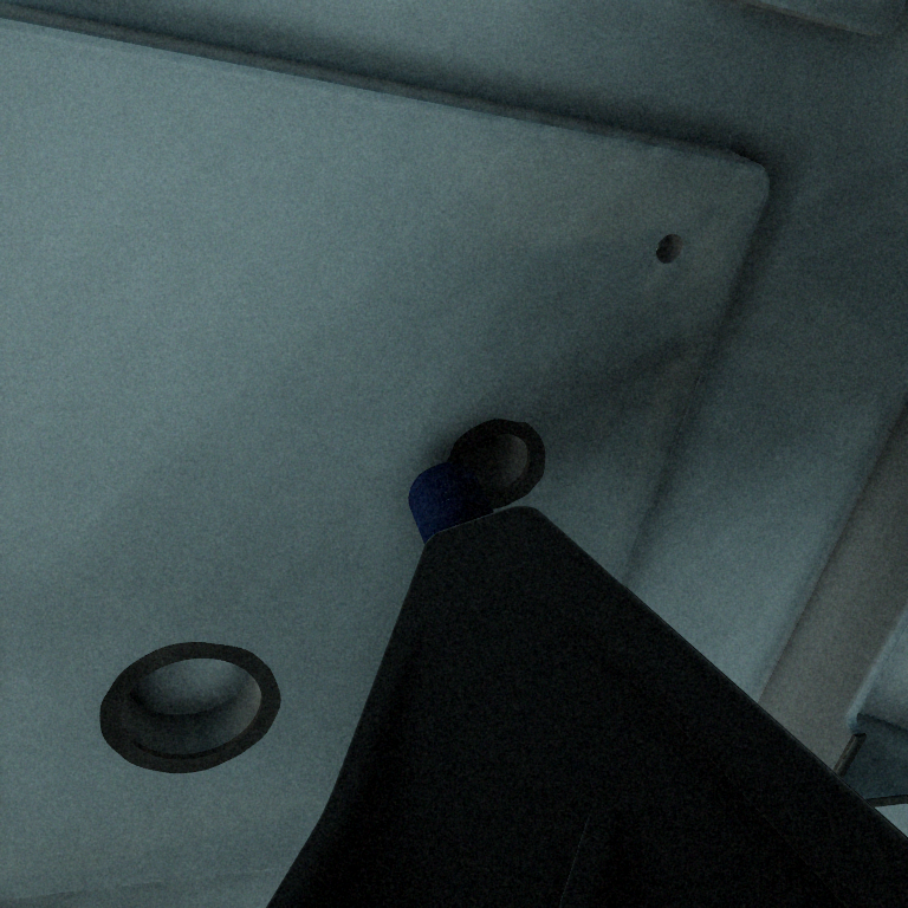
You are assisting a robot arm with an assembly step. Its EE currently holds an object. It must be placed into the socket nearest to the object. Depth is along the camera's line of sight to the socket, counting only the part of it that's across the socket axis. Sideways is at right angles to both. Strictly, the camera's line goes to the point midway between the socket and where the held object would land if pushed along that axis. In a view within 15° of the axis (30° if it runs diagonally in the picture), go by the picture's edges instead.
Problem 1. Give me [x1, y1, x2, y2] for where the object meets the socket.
[220, 290, 590, 660]
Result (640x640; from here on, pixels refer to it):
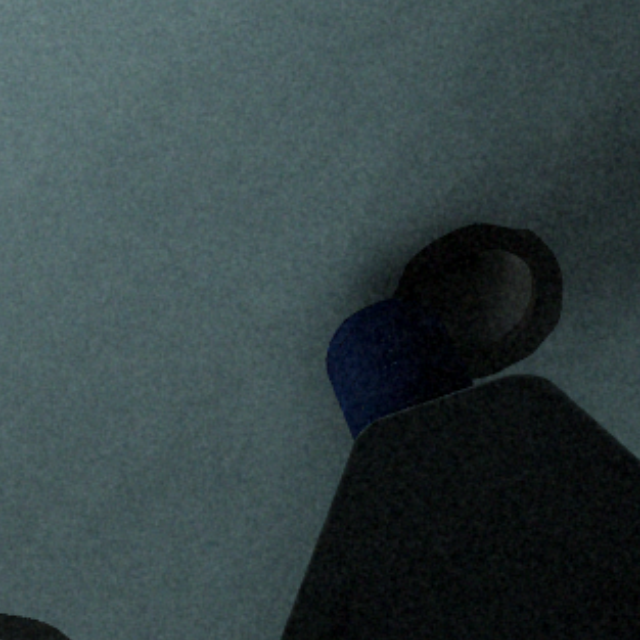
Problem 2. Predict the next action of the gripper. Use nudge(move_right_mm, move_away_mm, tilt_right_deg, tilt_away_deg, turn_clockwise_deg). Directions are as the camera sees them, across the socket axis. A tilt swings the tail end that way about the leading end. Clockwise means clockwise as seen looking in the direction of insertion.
nudge(6.8, 4.8, 3, 1, 0)
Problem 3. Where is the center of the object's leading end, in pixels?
(384, 347)
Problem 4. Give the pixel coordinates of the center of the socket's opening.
(477, 304)
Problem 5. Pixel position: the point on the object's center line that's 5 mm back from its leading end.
(403, 391)
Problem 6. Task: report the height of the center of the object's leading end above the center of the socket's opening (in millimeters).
5.1 mm
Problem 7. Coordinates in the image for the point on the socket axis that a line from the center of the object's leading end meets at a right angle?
(502, 343)
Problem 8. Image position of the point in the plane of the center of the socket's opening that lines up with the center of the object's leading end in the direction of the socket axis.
(363, 307)
